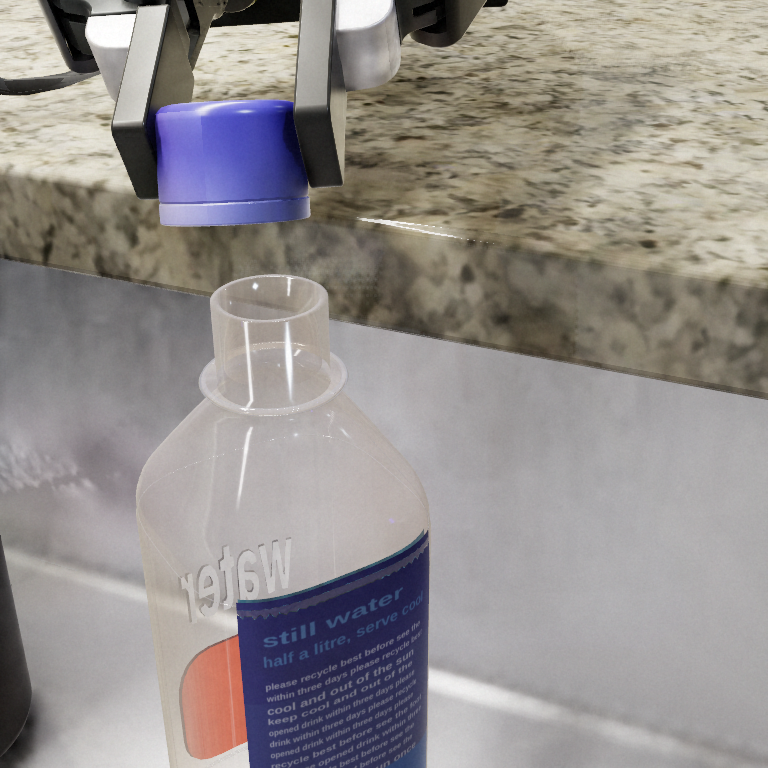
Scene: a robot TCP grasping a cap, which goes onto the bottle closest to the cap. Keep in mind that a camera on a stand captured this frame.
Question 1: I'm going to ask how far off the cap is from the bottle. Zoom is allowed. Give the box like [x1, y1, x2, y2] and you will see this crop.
[60, 80, 420, 440]
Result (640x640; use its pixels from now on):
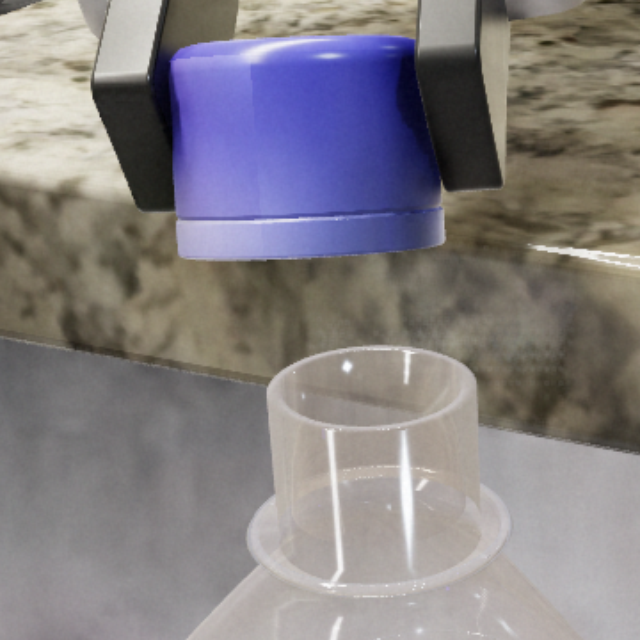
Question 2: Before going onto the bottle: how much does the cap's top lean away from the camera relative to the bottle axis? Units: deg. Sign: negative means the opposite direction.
17
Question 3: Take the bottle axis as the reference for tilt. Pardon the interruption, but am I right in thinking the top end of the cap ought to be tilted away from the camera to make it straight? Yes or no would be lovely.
No
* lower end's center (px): [313, 250]
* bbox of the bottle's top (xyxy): [266, 345, 476, 433]
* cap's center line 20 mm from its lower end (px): [300, 72]
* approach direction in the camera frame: [0.01, 0.88, 0.48]
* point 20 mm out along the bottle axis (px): [363, 229]
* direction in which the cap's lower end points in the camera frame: [0.04, 0.98, 0.20]
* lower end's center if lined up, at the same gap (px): [364, 245]
